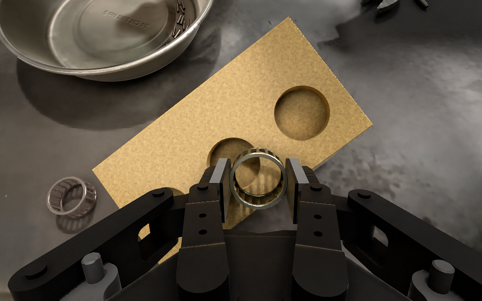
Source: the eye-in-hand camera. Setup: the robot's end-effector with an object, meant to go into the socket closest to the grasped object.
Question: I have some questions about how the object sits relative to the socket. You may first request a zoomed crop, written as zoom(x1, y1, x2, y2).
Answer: zoom(180, 80, 360, 260)
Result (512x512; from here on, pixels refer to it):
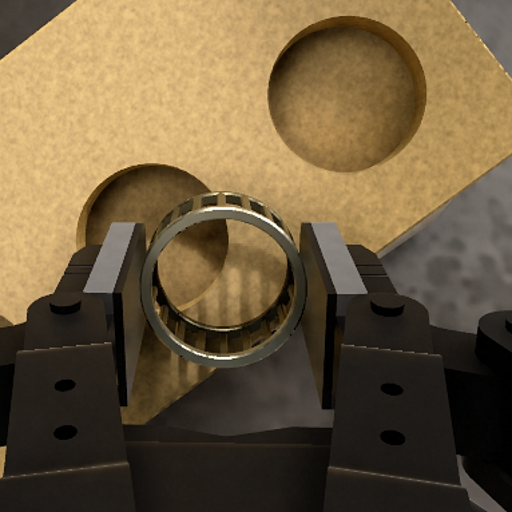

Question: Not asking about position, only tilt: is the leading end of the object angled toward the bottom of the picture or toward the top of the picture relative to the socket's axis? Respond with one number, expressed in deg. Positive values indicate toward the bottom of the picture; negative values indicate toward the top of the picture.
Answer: -11

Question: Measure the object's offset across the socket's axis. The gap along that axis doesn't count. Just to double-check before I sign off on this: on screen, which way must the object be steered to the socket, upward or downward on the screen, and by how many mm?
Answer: Upward, 5.2 mm

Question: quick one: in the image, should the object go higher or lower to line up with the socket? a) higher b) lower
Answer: a

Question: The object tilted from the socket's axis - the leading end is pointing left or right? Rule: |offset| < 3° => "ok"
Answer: ok

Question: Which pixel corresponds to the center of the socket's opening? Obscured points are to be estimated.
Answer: (151, 240)

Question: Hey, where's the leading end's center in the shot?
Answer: (222, 264)

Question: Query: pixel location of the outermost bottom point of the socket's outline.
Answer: (151, 316)

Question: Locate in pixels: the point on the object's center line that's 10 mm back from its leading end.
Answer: (222, 278)

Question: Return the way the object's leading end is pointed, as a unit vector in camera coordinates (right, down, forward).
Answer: [0.06, -0.19, 0.98]

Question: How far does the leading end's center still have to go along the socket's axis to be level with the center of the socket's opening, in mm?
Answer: Unclear from nearly end-on: roughly 0 to 11 mm. A side view would settle it.

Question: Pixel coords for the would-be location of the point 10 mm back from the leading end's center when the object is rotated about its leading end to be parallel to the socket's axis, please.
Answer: (221, 269)

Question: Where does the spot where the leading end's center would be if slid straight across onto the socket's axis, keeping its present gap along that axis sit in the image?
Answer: (149, 241)

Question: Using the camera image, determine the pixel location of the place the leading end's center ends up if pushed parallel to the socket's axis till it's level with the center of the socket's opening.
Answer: (222, 263)
